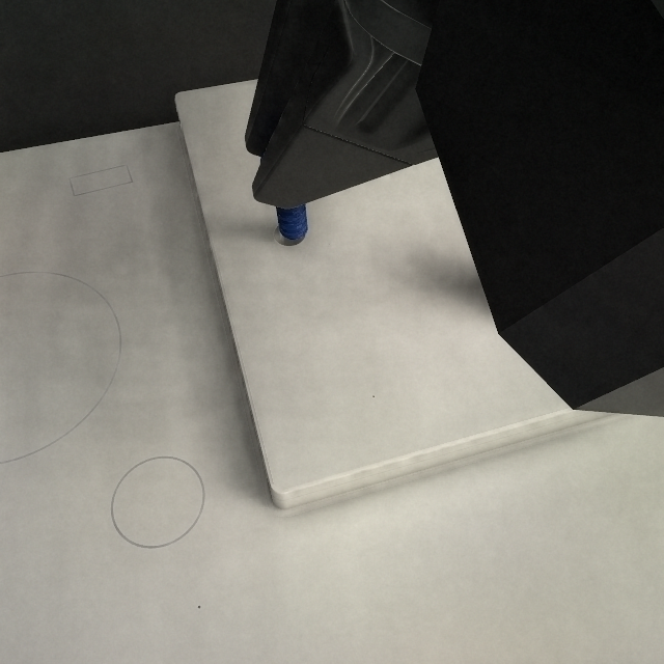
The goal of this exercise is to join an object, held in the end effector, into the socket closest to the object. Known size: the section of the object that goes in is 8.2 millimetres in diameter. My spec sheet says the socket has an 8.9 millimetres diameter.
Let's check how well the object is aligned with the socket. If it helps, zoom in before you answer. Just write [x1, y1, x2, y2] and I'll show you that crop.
[250, 160, 360, 270]
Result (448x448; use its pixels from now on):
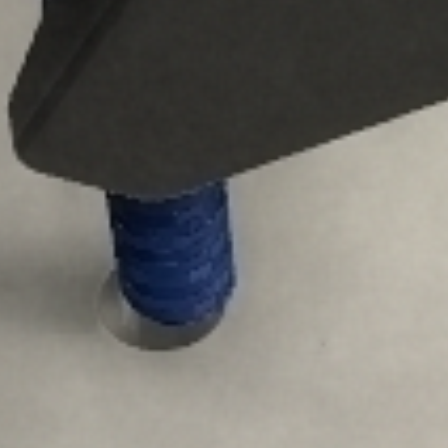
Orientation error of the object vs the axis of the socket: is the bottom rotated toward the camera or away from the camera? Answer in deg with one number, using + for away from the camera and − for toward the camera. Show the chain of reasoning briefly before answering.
Bottom at (178, 282)
10 mm back along its center line: (166, 192)
If it were straight, that would be at (172, 181)
The difference has a component of 10.2 px toward the camera
At about 10.81 px/mm, that's 10.2 / 10.81 = 0.9 mm
Its top leans asin(0.9 / 10) = 5° that way, so its bottom points away from the camera
Final answer: +5
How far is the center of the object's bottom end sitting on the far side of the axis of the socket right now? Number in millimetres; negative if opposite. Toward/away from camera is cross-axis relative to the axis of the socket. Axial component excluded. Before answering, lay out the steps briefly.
Bottom at (178, 282), socket at (160, 301)
Gap along the axis ≈ 3.1 mm
Pushed straight in, it lands at (179, 312)
Its miss has a component of 12.0 px toward the camera
Scale that way ≈ 10.47 px/mm
Offset = 12.0 / 10.47 = 1.1 mm
Final answer: -1.1
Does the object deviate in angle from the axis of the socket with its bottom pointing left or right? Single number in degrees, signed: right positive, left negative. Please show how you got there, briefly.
Bottom at (178, 282)
10 mm back along its center line: (166, 192)
If it were straight, that would be at (172, 181)
The difference has a component of 6.9 px left
At about 14.86 px/mm, that's 6.9 / 14.86 = 0.5 mm
Its top leans asin(0.5 / 10) = 3° that way, so its bottom points right
Final answer: +3
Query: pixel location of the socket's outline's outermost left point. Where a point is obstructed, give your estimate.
(97, 304)
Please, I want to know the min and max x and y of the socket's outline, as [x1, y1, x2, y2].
[98, 254, 223, 348]
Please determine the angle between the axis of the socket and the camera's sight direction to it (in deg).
42°
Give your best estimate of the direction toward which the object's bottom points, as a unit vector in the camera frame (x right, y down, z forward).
[0.02, 0.45, 0.89]
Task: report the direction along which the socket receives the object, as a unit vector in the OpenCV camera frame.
[-0.01, 0.54, 0.84]
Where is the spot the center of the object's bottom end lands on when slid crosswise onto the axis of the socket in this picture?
(158, 271)
